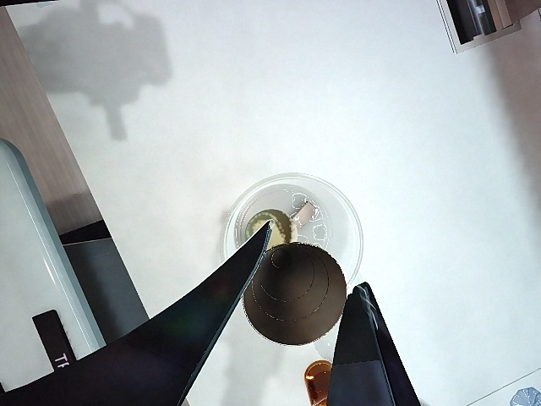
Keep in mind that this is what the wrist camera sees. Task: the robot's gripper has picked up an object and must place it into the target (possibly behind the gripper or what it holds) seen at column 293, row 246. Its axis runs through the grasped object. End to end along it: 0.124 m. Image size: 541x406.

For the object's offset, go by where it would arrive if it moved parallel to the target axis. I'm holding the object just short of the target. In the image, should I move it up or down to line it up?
down

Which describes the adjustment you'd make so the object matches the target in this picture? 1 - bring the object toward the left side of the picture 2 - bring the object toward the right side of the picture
2
